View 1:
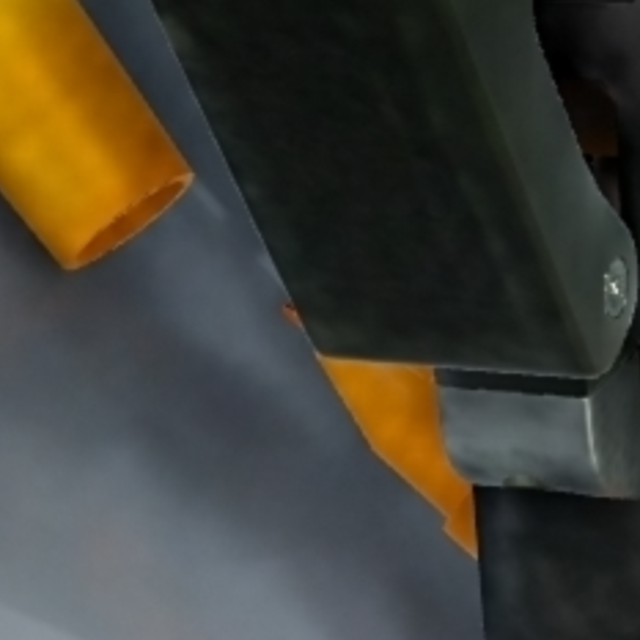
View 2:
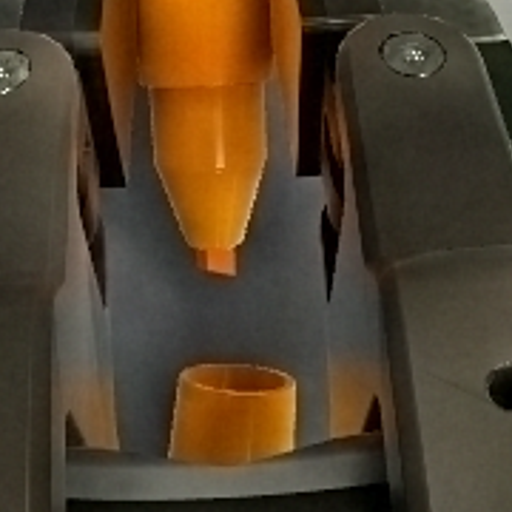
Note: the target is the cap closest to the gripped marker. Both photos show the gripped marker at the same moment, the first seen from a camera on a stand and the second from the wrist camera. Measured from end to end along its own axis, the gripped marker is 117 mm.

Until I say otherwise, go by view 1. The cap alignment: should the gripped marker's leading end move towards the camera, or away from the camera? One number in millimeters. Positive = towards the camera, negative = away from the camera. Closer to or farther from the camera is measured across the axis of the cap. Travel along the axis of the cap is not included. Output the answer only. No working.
-1.5
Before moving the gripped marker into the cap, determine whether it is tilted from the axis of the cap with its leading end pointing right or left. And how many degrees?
12° left
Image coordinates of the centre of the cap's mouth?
(129, 222)
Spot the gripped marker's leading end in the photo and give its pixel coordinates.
(294, 296)
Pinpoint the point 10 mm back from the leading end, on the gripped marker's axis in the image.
(370, 362)
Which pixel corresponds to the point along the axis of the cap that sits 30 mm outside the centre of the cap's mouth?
(309, 464)
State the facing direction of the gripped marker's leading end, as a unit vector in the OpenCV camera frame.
[-0.75, -0.65, 0.09]
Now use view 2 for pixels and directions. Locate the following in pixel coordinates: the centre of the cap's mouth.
(237, 378)
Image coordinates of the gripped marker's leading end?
(220, 277)
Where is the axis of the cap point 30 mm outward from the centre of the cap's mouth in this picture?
(253, 172)
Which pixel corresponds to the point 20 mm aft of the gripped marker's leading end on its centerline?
(212, 128)
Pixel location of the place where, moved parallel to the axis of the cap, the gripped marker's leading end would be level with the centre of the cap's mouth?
(211, 392)
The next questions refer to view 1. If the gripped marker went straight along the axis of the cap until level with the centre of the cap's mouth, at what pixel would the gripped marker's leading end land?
(198, 167)
